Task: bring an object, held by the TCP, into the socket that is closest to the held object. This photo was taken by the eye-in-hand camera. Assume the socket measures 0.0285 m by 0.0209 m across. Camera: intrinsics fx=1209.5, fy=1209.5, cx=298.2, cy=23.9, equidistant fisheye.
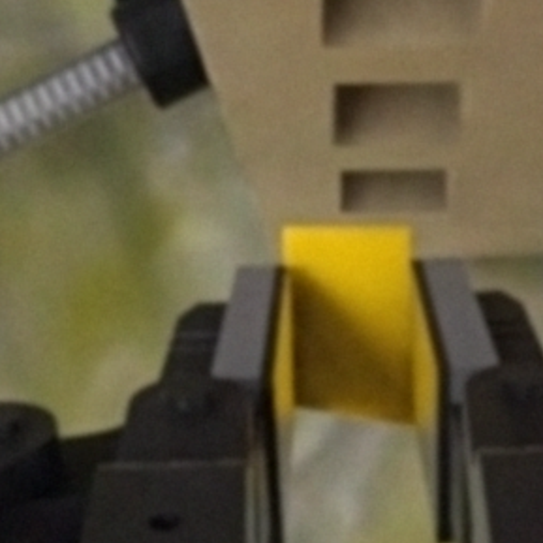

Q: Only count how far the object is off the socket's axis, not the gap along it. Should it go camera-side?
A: No.
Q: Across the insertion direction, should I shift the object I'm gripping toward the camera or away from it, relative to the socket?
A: I should shift it away from the camera.
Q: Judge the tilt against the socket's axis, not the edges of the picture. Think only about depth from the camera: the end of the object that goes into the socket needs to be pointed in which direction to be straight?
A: Away from the camera
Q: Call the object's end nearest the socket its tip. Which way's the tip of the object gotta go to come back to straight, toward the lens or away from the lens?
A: Away
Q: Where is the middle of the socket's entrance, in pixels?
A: [398, 116]
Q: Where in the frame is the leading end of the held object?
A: [348, 237]
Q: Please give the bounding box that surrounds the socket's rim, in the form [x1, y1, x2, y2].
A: [325, 81, 474, 147]
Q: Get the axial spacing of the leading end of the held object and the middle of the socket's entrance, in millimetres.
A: 20.2 mm
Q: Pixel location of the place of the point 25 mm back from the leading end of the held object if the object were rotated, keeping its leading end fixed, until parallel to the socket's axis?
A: [348, 413]
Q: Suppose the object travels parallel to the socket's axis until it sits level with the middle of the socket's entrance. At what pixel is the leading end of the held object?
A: [347, 104]
